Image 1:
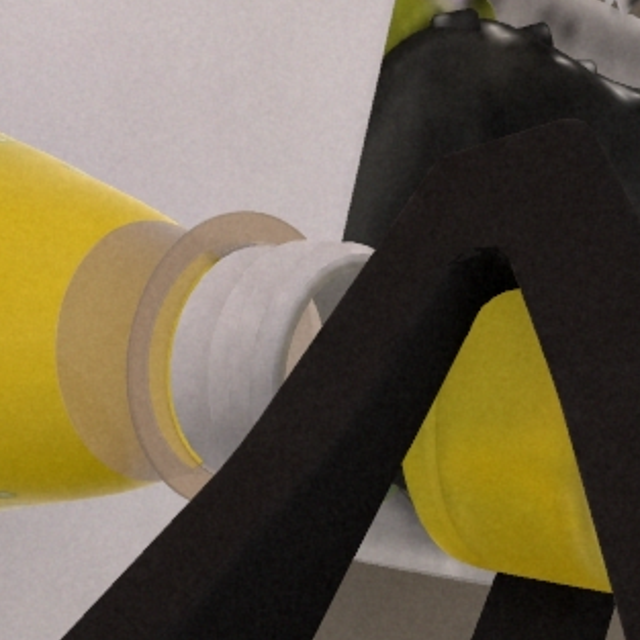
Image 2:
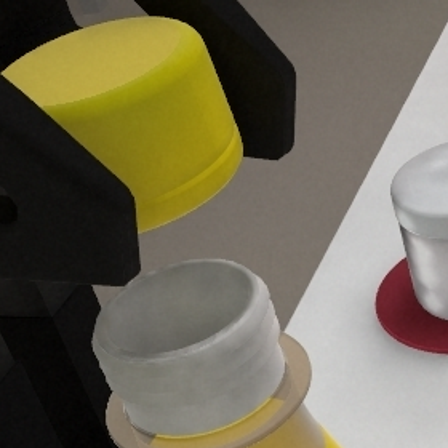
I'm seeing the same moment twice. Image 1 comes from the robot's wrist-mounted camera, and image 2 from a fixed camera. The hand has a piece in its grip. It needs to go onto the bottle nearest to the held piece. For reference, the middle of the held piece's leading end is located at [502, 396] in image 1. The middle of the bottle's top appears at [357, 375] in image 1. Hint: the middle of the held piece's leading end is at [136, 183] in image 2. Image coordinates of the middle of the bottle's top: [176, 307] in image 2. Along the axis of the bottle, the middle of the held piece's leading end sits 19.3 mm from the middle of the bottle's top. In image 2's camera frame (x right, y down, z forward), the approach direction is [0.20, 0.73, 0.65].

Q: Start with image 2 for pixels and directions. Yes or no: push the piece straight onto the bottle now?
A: No. Move the piece 0.9 mm left and 2.4 mm towards the camera. Then push it straight on.
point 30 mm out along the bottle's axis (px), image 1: [618, 408]
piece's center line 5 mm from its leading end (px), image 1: [547, 403]
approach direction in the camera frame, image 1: [-0.82, -0.09, 0.57]
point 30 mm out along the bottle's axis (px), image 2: [105, 121]
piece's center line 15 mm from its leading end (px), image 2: [96, 81]
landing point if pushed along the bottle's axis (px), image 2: [179, 297]
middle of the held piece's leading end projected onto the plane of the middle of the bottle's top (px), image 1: [341, 375]
